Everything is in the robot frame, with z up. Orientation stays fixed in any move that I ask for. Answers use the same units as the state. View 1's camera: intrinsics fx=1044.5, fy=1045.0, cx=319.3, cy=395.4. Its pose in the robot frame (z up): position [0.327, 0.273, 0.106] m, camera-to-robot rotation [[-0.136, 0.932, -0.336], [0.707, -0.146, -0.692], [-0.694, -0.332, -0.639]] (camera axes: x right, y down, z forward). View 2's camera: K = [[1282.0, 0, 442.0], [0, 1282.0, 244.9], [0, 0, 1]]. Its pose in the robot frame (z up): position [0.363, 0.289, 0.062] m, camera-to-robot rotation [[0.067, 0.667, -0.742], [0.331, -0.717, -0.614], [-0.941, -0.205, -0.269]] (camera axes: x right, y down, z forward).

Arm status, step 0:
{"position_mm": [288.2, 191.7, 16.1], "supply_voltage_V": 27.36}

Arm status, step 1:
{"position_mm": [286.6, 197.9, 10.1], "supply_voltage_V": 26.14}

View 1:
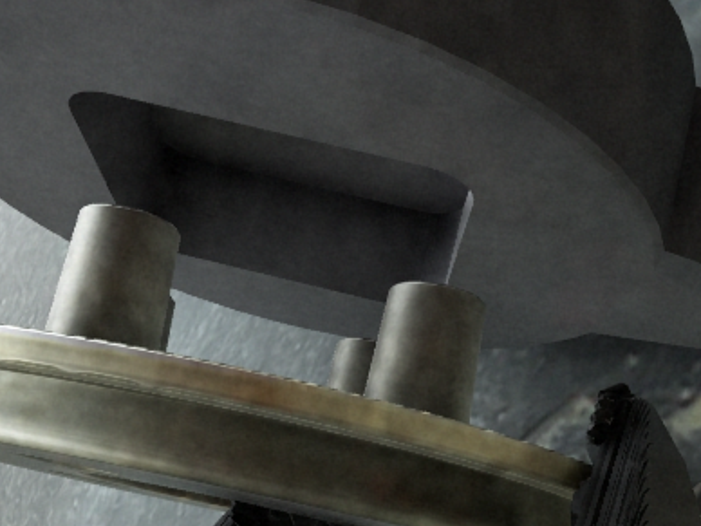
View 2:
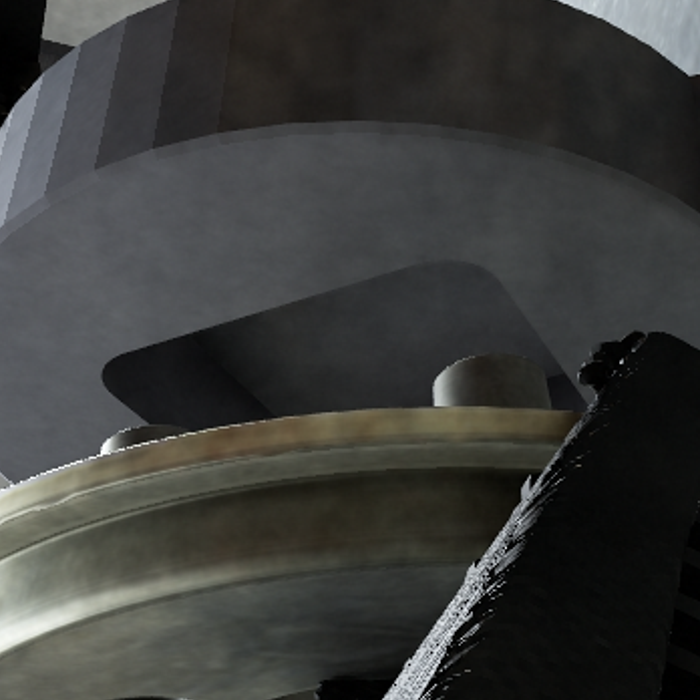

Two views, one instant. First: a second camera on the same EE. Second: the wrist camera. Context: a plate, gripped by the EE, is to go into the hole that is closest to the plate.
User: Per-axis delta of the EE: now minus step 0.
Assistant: [-1.6, 6.2, -6.0]
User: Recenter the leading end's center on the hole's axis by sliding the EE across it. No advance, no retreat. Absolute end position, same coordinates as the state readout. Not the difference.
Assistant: [285.6, 192.0, 8.4]
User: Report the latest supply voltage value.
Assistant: 26.14 V
